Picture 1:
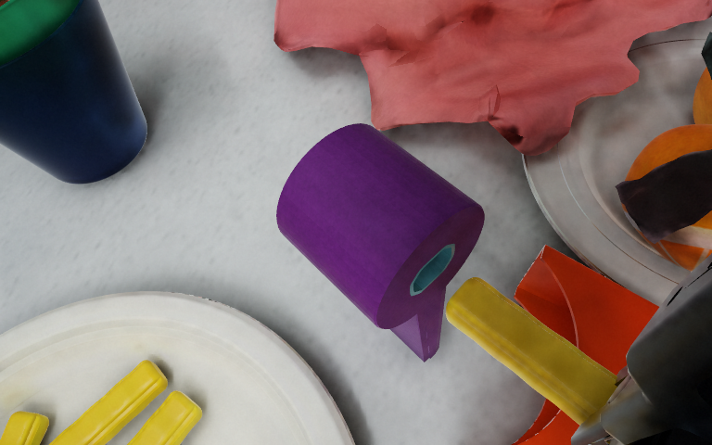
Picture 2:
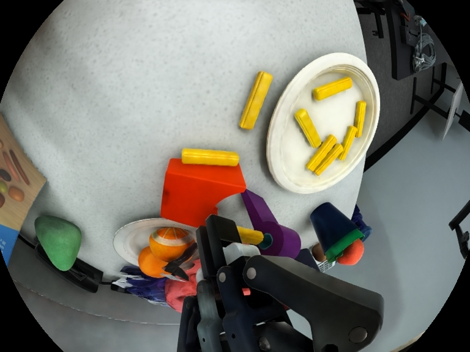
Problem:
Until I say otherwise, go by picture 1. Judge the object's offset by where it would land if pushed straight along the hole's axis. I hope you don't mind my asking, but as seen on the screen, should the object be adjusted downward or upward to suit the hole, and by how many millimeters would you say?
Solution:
Upward, 0.6 mm
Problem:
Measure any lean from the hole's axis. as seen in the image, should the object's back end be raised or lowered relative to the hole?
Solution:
it should be lowered.
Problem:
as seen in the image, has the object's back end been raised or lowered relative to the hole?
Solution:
it's been raised.
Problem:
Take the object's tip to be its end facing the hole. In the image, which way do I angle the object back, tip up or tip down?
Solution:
Tip up
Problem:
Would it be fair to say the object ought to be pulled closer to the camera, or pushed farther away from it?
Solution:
pulled
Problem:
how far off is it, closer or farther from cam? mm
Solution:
farther, 2.2 mm
